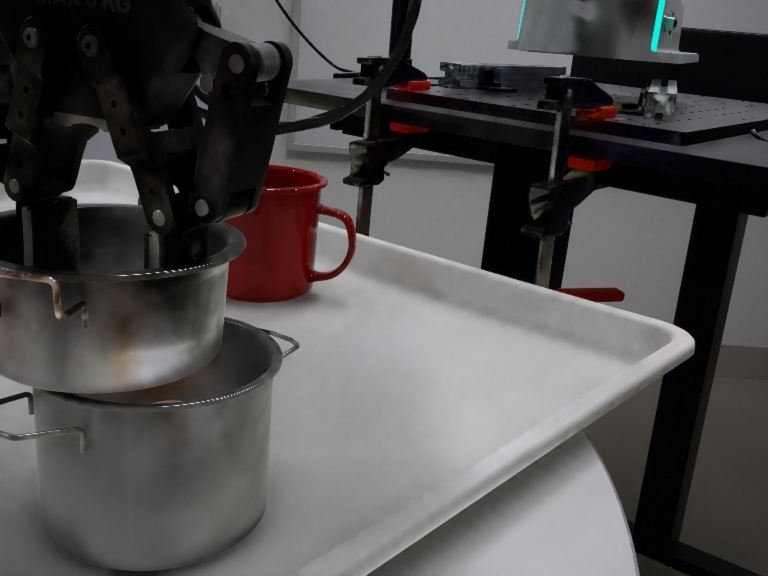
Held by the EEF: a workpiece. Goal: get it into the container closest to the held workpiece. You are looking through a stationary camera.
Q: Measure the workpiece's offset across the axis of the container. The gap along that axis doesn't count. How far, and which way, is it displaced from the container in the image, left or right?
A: 18.6 mm left
